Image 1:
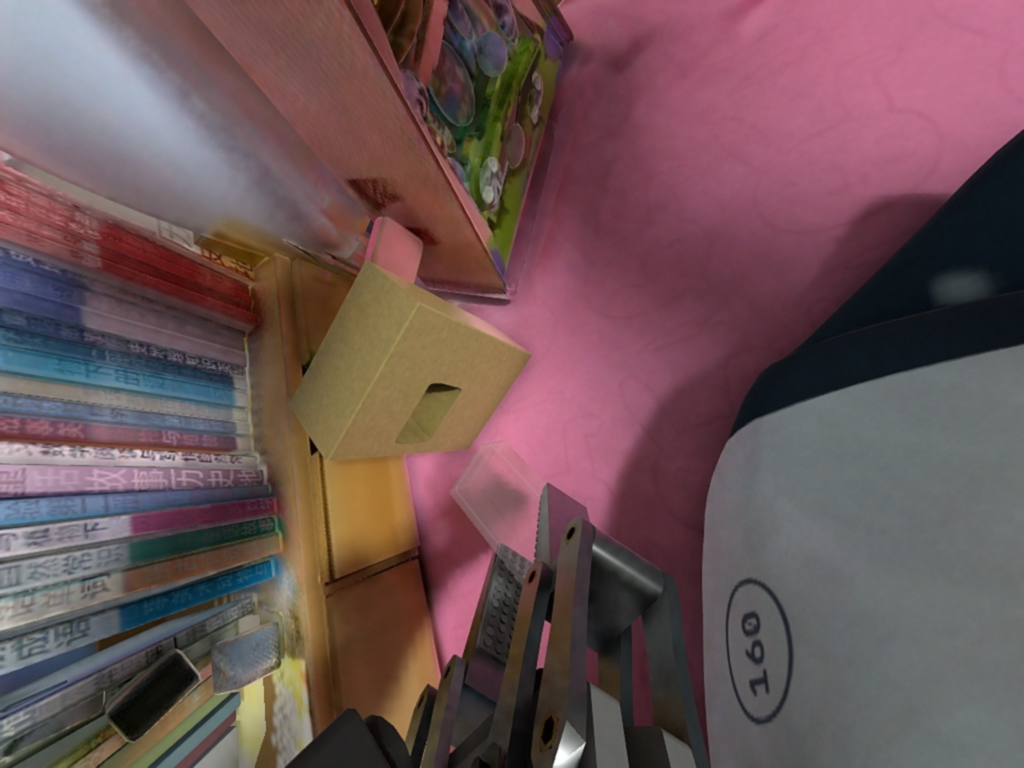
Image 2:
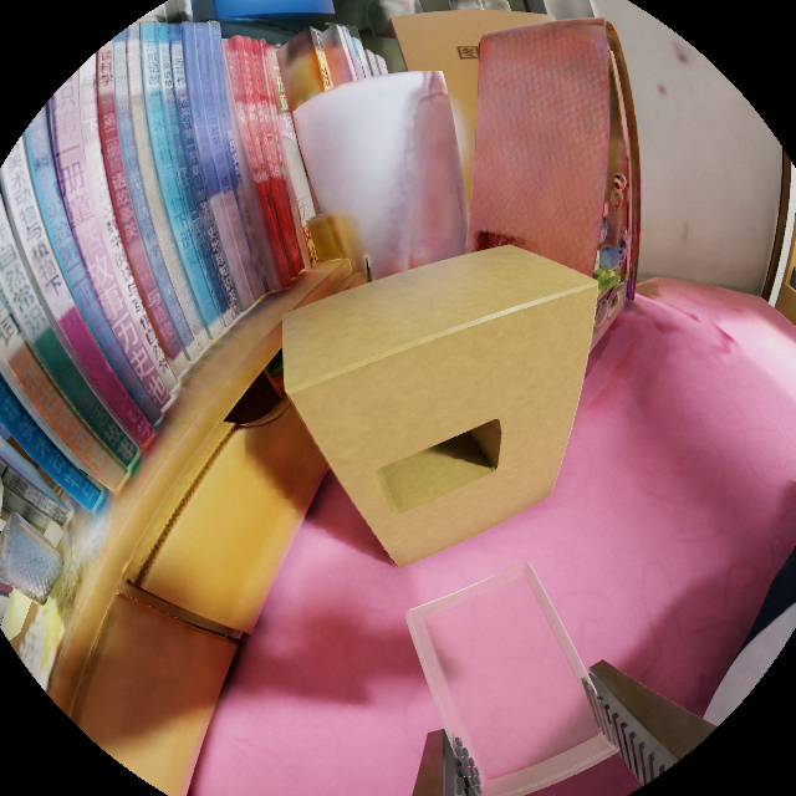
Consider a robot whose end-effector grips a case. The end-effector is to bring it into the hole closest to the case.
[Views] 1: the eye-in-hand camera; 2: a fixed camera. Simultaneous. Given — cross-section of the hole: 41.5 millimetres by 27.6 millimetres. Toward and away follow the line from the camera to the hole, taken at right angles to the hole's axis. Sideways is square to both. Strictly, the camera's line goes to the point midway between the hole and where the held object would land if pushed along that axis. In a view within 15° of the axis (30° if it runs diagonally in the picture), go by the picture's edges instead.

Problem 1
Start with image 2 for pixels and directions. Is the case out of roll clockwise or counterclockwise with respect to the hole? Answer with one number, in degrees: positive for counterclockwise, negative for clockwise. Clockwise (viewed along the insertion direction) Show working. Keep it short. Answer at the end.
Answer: Across its leading end, its midline runs from (411, 613) to (526, 563)
Matched to the hole, that would run from (410, 612) to (525, 565)
So it's rolled about 6° counterclockwise
=> 6
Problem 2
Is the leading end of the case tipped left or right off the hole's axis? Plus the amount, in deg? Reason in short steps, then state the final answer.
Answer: Leading end at (469, 591)
30 mm back along its center line: (508, 680)
If it were straight, that would be at (513, 677)
The difference has a component of 6.1 px left
At about 3.81 px/mm, that's 6.1 / 3.81 = 1.6 mm
Its tail end leans asin(1.6 / 30) = 3° that way, so its leading end points right
=> Right, 3 degrees
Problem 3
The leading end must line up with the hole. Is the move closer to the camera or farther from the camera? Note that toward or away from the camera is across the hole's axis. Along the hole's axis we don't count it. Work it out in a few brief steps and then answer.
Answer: Image 2: leading end at (469, 591), hole at (443, 471)
Image 1: leading end at (476, 463), hole at (429, 414)
Let g be the gap along the axis, d the offset away from image 2's camera, and s the offset to the right in image 2
s ≈ -9.7 mm
In image 2 it looks 35.6 mm out along the axis: 0.84 g + 0.54 d + 0.03 s = 35.6
In image 1 it looks -0.2 mm across the axis (right is positive): 0.56 d + 0.83 s = -0.2
Solving: g = 33.7 mm, d = 14.0 mm
=> Closer
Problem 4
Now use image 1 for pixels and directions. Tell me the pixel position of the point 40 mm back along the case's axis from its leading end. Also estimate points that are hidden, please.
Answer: (524, 520)
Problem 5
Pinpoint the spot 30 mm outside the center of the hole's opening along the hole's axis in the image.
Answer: (463, 449)
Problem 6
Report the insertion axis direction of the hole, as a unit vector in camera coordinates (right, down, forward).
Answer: [-0.69, -0.56, 0.45]
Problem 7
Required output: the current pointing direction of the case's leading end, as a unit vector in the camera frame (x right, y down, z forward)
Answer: [-0.66, -0.61, 0.44]
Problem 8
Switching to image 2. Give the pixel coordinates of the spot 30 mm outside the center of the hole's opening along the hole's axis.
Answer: (489, 553)
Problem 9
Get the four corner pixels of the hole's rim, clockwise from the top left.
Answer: (368, 472), (502, 415), (499, 469), (391, 517)
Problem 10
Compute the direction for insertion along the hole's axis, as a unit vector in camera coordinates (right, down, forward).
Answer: [-0.32, -0.58, 0.75]
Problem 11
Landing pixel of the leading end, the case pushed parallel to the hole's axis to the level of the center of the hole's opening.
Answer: (426, 504)
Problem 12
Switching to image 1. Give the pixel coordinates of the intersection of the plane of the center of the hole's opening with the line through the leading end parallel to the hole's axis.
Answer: (440, 426)
